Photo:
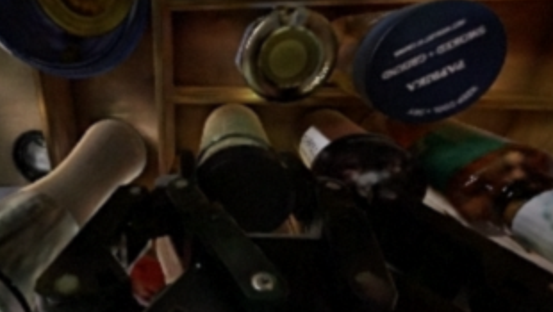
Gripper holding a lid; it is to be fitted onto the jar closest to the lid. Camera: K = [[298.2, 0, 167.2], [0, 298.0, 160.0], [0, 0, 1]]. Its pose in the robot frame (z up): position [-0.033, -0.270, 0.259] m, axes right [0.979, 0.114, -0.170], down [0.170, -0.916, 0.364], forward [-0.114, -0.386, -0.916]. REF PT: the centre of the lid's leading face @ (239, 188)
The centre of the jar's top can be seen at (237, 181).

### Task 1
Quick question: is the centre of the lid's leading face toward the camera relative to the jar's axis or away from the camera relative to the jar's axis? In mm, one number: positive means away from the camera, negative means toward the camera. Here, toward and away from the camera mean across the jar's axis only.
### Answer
0.4

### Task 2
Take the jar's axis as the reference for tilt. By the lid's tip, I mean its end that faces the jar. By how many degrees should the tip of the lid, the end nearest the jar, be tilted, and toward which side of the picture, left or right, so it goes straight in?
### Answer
8° to the right

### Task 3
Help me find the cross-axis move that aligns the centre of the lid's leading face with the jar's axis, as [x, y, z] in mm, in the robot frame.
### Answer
[-0.6, 0.2, 0.0]

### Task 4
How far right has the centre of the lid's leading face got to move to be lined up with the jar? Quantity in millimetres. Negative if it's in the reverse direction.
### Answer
-0.6

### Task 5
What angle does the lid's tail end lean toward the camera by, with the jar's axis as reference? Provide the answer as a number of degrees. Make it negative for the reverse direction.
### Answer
-7

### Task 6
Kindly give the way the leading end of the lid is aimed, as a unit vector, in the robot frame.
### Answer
[-0.17, 0.08, -0.98]

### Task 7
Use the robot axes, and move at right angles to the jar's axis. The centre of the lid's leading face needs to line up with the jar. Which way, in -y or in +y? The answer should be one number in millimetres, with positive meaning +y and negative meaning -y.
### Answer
0.2

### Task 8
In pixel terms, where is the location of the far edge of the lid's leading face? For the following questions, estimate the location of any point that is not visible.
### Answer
(242, 226)

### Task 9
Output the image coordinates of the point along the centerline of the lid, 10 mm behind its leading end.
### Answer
(243, 200)

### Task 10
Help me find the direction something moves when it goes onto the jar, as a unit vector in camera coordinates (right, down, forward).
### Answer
[0.17, -0.36, 0.92]

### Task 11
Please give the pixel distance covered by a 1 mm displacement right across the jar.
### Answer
1.9

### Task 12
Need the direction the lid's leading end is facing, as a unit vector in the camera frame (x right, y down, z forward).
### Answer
[0.01, -0.46, 0.89]

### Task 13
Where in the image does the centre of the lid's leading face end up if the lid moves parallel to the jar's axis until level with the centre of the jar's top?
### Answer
(238, 181)
